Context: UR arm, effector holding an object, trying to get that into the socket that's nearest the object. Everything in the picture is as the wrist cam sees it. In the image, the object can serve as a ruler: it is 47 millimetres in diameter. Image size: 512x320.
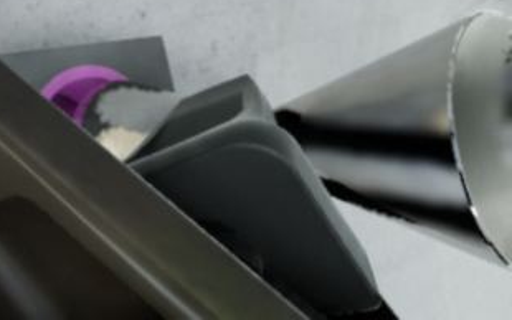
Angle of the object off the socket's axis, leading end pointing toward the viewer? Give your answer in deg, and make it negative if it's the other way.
-5
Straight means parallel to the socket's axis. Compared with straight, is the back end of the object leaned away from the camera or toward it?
Toward the camera
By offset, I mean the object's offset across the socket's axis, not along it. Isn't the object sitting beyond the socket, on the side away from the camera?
Yes
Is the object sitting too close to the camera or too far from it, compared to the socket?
Too far
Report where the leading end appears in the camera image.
[124, 144]
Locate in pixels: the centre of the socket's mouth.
[99, 146]
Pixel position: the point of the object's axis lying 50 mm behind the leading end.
[225, 142]
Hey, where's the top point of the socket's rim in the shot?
[92, 76]
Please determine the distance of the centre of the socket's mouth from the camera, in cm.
17.5 cm
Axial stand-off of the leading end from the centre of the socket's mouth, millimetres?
6.0 mm
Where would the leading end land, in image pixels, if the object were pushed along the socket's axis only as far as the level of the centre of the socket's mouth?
[115, 145]
